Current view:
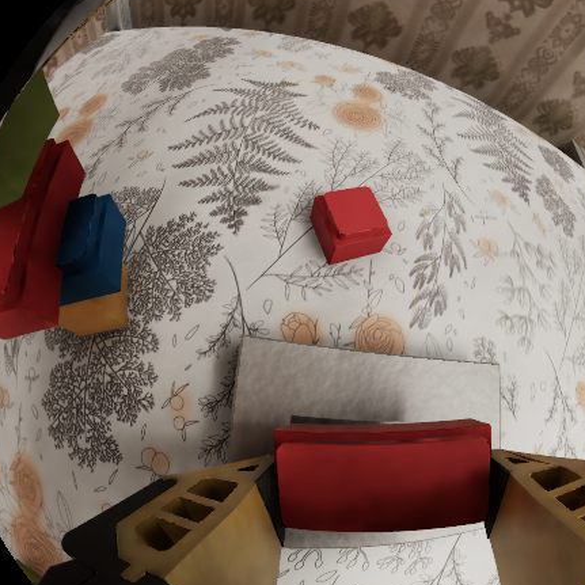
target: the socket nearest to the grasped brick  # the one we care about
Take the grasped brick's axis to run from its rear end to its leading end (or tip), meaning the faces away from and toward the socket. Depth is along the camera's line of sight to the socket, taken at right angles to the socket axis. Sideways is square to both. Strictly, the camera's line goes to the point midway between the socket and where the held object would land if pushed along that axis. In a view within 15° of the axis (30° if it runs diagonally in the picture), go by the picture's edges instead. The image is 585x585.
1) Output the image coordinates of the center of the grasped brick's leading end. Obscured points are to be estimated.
(383, 468)

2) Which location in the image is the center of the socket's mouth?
(372, 461)

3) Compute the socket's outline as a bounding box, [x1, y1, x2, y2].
[286, 415, 445, 498]

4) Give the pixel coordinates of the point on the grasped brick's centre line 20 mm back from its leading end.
(383, 485)

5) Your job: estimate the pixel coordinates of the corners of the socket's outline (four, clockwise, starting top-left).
(291, 415), (445, 422), (442, 494), (286, 498)

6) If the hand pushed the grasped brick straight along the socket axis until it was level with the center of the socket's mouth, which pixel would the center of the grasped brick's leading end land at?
(369, 461)

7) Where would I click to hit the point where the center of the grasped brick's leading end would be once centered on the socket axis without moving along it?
(385, 468)

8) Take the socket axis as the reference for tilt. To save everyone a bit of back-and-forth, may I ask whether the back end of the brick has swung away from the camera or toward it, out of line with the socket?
Toward

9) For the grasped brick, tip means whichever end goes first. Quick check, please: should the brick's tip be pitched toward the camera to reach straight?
Yes

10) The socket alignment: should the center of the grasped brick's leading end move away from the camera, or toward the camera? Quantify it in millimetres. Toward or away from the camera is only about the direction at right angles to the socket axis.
away, 0.9 mm

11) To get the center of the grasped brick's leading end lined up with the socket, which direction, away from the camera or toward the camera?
away

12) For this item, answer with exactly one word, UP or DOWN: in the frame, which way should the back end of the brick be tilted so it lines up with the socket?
UP

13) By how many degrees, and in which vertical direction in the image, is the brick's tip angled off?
13° up

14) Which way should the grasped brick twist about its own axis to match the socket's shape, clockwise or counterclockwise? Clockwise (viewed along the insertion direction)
clockwise

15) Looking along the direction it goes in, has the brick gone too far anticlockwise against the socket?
Yes
